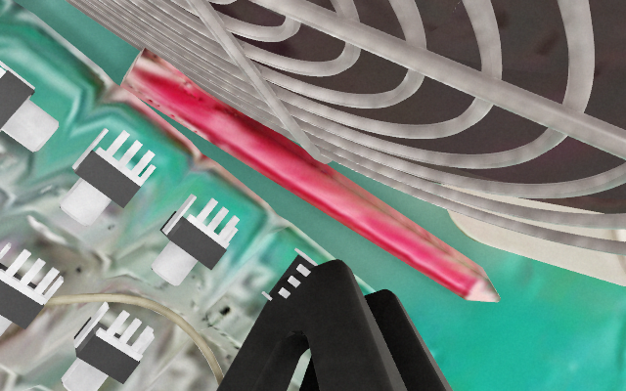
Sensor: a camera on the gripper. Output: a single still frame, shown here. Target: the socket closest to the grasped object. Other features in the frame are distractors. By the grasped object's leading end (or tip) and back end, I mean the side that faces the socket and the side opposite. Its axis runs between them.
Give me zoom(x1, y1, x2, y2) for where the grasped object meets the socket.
zoom(100, 91, 400, 391)
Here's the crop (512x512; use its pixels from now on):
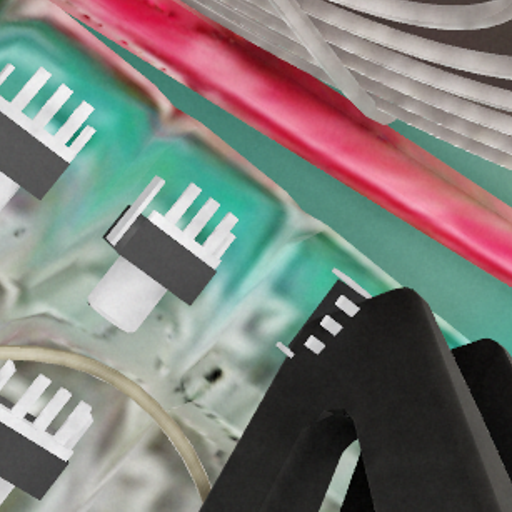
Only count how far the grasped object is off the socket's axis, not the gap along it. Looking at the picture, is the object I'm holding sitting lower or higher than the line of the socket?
higher
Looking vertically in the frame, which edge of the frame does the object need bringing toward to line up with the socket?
The bottom edge
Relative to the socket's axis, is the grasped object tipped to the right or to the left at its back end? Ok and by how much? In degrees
right, 10°
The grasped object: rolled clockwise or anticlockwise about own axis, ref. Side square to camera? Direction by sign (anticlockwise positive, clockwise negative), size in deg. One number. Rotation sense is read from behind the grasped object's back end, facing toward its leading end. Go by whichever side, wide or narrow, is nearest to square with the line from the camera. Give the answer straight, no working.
0
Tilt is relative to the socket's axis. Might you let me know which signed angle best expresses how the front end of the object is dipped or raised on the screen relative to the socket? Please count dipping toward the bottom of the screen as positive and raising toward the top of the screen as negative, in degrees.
-10°
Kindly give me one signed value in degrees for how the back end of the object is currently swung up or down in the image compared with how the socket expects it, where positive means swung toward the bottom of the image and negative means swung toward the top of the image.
+10°
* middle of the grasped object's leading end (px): x=325, y=321
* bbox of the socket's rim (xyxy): [180, 217, 414, 464]
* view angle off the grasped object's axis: 41°
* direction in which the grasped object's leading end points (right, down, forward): [-0.56, -0.29, 0.78]
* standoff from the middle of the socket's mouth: 2.2 mm
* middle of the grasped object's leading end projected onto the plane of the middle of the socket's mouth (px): x=318, y=316
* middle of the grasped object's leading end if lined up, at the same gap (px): x=309, y=347
